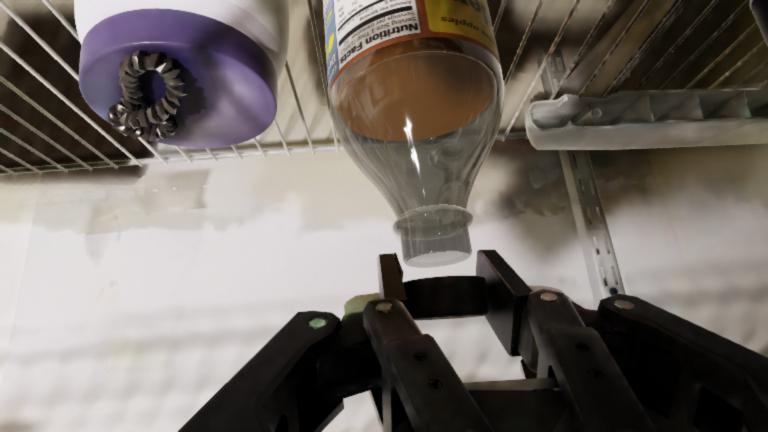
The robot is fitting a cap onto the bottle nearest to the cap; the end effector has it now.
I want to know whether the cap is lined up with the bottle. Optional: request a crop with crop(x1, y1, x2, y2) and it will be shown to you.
crop(360, 230, 490, 360)
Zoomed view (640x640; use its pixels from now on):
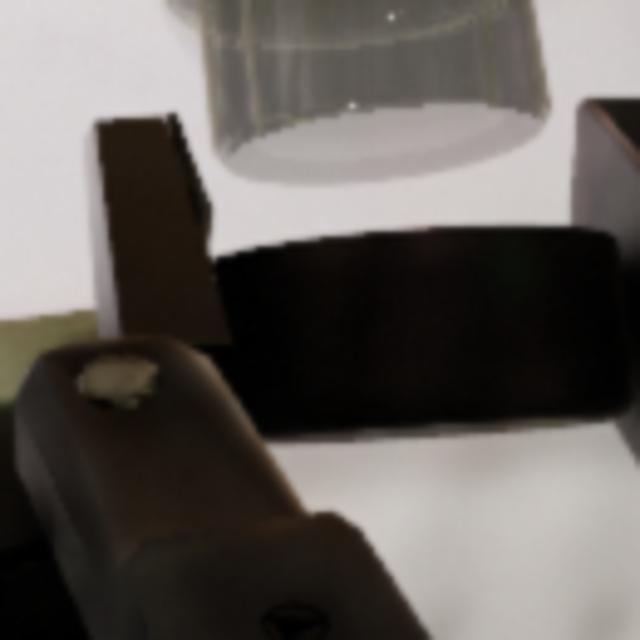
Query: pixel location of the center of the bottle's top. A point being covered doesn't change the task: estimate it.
[380, 150]
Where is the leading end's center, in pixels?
[405, 253]
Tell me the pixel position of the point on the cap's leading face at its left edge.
[199, 267]
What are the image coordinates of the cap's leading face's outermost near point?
[402, 228]
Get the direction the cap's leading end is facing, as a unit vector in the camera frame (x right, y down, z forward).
[-0.06, -0.96, 0.26]
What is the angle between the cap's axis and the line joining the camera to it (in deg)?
84°
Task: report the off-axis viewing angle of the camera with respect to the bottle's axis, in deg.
77°
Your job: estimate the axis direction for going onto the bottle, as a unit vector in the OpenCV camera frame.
[-0.08, -0.94, 0.33]
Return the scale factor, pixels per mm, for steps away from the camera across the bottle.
3.2
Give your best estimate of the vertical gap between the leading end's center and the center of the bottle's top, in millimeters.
7.0 mm
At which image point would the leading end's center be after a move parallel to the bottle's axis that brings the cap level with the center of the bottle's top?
[394, 159]
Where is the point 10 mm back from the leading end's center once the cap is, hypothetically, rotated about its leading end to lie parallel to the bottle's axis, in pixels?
[423, 391]
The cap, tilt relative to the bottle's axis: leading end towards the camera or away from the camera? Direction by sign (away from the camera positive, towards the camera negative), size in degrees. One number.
-4
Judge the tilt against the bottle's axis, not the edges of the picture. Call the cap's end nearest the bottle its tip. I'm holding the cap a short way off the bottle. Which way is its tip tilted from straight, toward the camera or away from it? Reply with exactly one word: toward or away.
toward
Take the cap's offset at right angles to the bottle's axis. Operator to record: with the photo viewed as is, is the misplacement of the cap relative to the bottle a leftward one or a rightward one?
Rightward
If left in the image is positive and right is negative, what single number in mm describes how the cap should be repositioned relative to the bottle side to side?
+0.9 mm
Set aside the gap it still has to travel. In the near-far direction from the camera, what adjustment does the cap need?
Move it nearer the camera.
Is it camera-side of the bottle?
No.
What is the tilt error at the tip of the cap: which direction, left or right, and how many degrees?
Right, 2°
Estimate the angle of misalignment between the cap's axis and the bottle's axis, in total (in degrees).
5°
